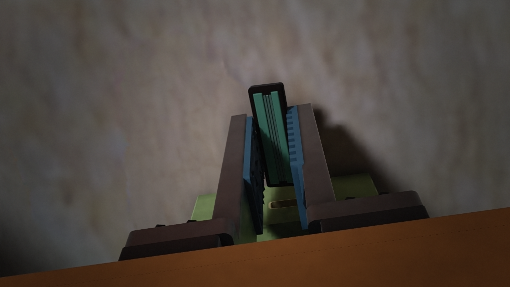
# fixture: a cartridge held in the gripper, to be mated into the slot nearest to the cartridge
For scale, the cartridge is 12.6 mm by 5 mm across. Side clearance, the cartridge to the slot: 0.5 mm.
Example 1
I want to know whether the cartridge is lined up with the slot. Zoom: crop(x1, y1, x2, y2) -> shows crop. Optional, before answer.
crop(220, 60, 390, 230)
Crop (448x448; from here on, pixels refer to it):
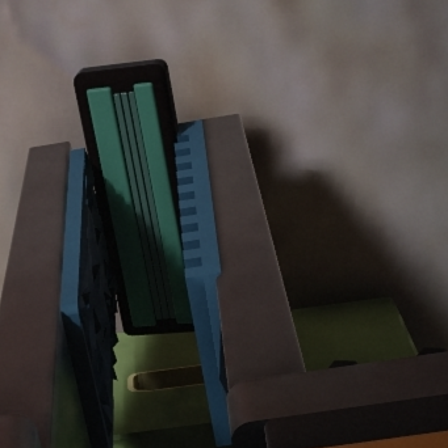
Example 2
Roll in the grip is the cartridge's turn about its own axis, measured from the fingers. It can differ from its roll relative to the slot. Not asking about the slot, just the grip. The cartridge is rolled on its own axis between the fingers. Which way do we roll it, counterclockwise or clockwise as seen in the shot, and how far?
Counterclockwise, 10°
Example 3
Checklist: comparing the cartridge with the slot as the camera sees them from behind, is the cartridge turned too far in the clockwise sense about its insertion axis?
Yes
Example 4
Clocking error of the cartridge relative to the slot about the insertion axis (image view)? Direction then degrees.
CW 11 deg
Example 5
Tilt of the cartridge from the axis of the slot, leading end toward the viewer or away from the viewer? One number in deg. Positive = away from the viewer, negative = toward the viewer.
4
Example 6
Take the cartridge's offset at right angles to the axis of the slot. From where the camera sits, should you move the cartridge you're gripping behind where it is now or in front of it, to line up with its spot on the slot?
In front
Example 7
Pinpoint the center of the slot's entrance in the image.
[179, 377]
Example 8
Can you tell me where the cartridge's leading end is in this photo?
[168, 328]
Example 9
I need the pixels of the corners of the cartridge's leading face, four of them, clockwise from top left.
[128, 323], [213, 318], [209, 333], [122, 339]
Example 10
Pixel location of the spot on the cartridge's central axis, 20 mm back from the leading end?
[144, 202]
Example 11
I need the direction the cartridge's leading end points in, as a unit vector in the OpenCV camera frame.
[0.18, 0.90, 0.39]
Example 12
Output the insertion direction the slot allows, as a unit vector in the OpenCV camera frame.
[0.16, 0.93, 0.32]
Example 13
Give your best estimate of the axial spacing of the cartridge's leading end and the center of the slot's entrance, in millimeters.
7.0
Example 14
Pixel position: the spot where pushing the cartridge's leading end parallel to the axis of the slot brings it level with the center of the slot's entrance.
[174, 372]
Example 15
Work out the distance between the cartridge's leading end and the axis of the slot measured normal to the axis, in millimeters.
1.9
